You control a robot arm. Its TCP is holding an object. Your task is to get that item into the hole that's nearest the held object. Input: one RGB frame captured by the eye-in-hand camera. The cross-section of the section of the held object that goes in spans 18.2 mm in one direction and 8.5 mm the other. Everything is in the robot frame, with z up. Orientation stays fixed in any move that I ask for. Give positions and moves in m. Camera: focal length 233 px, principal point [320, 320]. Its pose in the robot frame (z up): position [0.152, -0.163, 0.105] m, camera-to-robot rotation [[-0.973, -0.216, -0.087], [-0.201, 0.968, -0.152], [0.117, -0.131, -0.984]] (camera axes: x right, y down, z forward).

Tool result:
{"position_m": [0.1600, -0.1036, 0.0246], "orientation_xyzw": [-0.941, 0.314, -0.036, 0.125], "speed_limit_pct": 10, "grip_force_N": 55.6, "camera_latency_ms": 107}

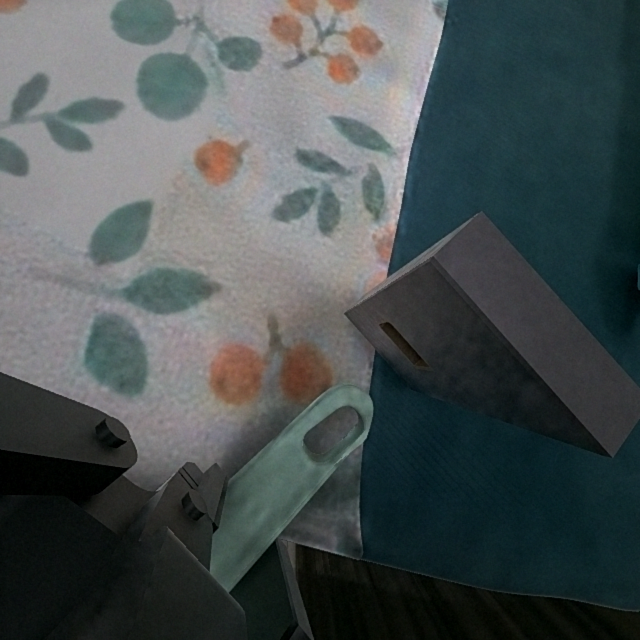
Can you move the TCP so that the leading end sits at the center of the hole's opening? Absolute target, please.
[0.1511, -0.1215, 0.0282]

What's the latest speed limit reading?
10%

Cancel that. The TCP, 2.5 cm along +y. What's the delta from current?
[0.0000, 0.0250, 0.0000]
